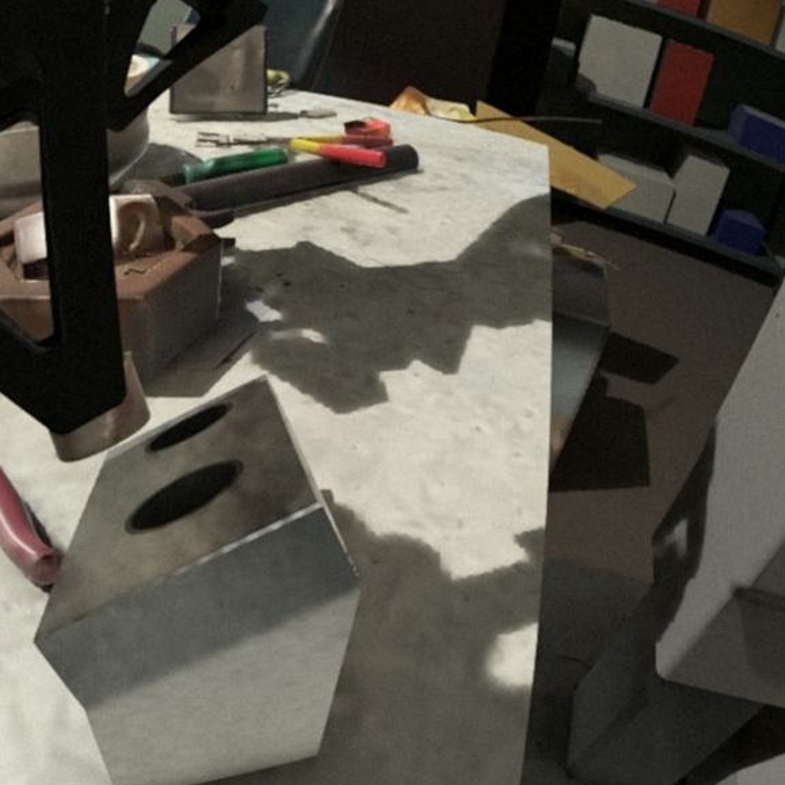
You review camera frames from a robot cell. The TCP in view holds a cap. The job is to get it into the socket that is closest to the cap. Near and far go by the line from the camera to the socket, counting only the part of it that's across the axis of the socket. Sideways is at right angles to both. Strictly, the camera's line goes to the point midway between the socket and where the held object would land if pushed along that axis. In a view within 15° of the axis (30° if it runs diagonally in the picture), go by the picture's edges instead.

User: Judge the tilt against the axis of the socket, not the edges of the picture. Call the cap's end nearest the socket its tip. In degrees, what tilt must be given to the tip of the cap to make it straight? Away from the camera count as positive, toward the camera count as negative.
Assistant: -2°
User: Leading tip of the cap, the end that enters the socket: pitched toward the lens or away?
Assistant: Away
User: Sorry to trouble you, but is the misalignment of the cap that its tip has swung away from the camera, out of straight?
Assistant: Yes
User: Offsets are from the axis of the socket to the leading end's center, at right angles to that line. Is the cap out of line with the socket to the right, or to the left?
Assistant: left
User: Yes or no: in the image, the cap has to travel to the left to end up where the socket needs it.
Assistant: No
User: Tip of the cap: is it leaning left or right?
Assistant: Left.
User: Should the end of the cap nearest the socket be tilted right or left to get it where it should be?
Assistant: right
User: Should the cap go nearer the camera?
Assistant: No
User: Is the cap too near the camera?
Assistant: Yes
